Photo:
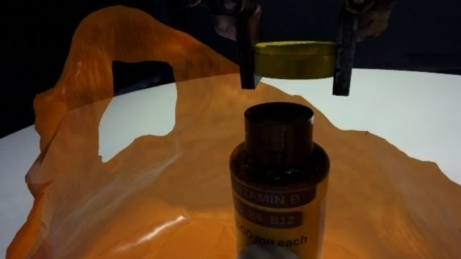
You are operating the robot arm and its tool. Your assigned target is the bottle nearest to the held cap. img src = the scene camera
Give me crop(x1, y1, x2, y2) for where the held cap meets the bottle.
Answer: crop(220, 0, 390, 170)
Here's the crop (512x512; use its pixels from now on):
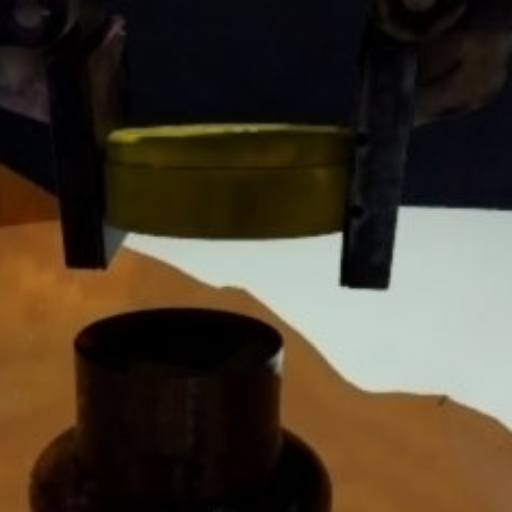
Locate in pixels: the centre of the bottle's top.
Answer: (176, 338)
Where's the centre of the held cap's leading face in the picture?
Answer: (226, 221)
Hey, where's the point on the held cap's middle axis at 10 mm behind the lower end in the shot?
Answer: (229, 159)
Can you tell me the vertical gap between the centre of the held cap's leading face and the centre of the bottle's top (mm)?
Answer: 14.9
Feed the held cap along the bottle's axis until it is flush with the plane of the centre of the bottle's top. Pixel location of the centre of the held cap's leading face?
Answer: (224, 307)
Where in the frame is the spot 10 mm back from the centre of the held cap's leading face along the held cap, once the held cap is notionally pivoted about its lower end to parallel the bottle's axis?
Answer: (228, 160)
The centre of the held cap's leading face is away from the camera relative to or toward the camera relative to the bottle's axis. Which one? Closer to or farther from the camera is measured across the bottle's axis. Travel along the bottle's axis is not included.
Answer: away
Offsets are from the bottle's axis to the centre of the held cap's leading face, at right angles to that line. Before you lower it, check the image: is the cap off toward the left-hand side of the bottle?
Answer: No
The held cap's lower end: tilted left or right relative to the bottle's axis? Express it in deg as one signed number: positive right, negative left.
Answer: -1.3
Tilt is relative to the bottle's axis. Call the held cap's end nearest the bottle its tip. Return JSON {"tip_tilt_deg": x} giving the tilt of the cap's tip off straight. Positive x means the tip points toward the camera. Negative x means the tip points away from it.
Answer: {"tip_tilt_deg": 4.9}
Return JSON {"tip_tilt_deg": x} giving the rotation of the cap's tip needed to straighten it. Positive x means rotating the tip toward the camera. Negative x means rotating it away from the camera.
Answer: {"tip_tilt_deg": -4.9}
